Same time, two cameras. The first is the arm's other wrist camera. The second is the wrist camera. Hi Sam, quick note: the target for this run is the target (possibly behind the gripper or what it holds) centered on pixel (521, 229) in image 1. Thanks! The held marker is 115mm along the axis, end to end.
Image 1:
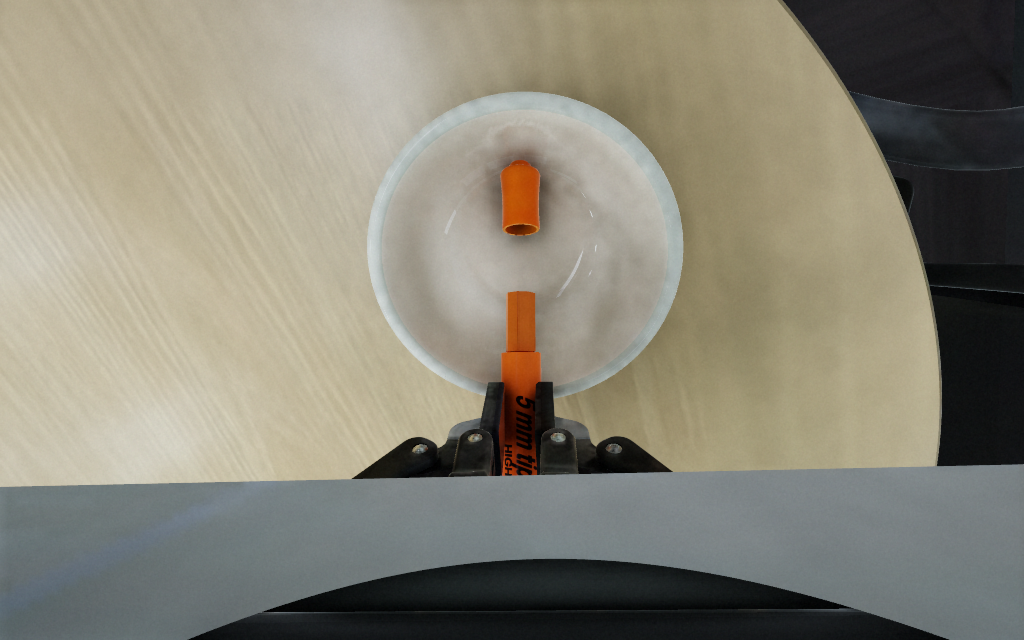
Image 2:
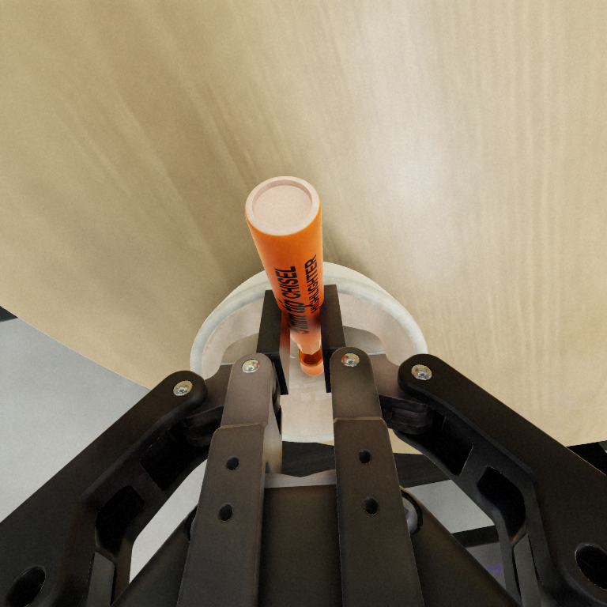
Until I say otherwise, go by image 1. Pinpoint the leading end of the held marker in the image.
[520, 293]
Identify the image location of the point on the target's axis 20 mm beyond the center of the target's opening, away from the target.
[521, 271]
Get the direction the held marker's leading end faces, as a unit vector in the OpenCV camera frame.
[0.00, -0.99, 0.13]
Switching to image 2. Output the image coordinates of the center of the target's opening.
[311, 353]
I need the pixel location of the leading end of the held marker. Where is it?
[309, 343]
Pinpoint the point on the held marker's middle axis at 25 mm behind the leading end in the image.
[306, 329]
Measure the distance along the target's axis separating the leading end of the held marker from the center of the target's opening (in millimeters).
31.0
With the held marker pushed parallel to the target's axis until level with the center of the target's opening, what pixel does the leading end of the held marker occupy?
[312, 356]
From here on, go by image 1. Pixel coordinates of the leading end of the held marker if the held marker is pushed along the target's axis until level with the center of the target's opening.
[519, 228]
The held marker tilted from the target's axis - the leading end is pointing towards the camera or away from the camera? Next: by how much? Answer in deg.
0.0°
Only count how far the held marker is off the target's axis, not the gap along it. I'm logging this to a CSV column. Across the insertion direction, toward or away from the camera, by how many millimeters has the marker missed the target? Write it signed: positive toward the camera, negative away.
1.8
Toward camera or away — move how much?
1.8 mm away from the camera.
